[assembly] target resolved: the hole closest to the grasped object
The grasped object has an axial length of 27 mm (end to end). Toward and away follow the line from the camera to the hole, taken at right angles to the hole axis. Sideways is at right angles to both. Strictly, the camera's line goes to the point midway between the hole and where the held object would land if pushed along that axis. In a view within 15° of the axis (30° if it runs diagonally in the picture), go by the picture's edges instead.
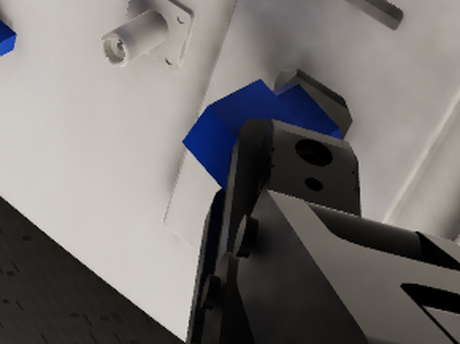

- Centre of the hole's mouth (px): [312, 102]
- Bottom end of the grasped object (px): [309, 116]
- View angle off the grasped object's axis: 40 deg
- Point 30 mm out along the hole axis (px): [233, 172]
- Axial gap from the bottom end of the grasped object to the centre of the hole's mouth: 1.5 mm
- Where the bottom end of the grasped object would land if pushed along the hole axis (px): [312, 113]
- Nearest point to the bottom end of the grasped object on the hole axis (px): [309, 105]
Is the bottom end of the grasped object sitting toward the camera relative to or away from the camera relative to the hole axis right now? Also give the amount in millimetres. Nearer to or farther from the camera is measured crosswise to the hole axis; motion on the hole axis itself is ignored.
Away, 2.1 mm
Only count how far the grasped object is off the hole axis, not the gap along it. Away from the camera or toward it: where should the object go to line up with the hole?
Toward it
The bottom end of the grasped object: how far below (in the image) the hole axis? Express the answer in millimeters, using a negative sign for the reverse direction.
+1.8
